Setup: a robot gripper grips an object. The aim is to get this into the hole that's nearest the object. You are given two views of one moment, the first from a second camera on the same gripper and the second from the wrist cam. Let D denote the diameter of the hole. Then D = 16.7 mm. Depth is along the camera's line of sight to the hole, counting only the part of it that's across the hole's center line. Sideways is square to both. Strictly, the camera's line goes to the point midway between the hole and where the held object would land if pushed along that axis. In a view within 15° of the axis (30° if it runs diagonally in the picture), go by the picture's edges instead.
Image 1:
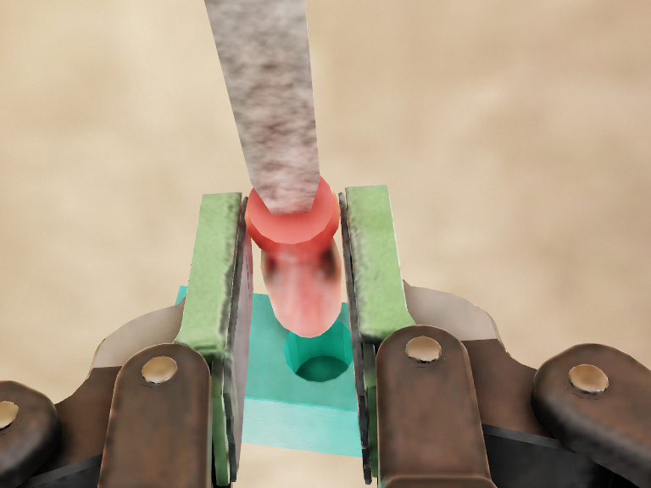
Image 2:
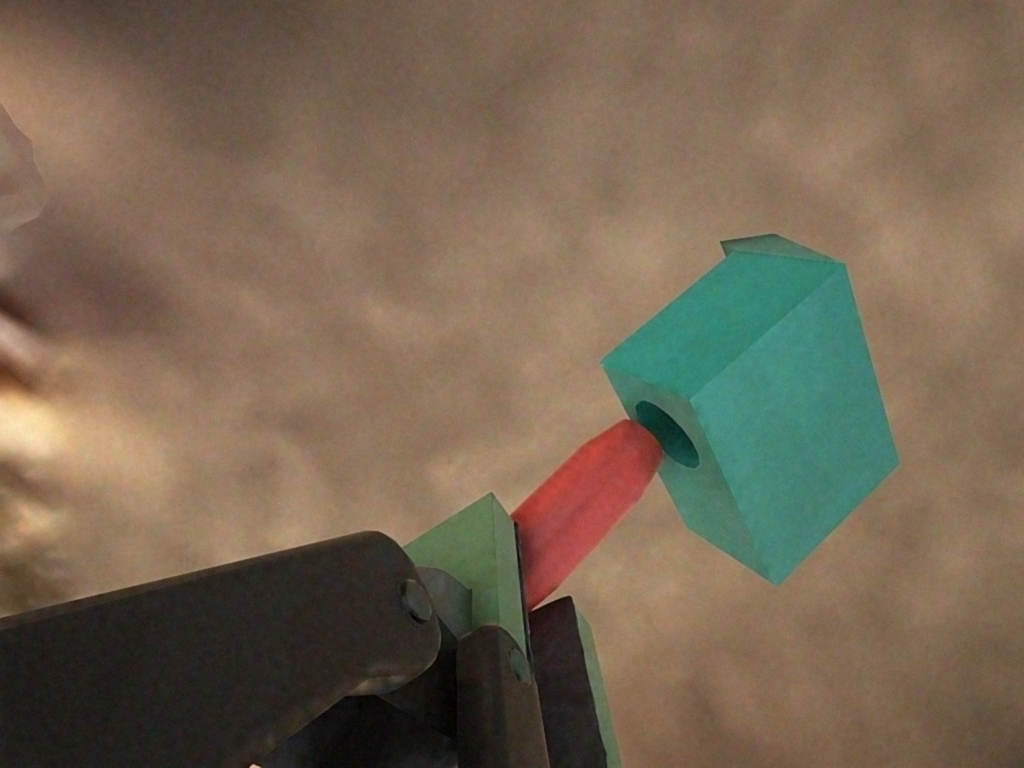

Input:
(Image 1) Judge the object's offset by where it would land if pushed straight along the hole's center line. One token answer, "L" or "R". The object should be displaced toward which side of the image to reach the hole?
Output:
R
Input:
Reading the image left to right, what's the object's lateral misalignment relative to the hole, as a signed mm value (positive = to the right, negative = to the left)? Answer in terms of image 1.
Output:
-1.3 mm
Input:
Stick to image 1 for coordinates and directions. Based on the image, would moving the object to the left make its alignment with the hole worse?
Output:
Yes
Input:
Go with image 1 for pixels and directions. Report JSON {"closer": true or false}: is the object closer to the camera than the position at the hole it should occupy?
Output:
{"closer": false}
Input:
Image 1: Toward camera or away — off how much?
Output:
8.2 mm away from the camera.
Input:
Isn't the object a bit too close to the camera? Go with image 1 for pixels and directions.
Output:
No
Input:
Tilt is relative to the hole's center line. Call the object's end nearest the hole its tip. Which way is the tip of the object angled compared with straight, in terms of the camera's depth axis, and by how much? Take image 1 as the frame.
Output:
Away from the camera, 9°
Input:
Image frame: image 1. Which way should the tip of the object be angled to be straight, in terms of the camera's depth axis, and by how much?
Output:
Toward the camera, 9°
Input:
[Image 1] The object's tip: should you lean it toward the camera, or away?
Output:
toward
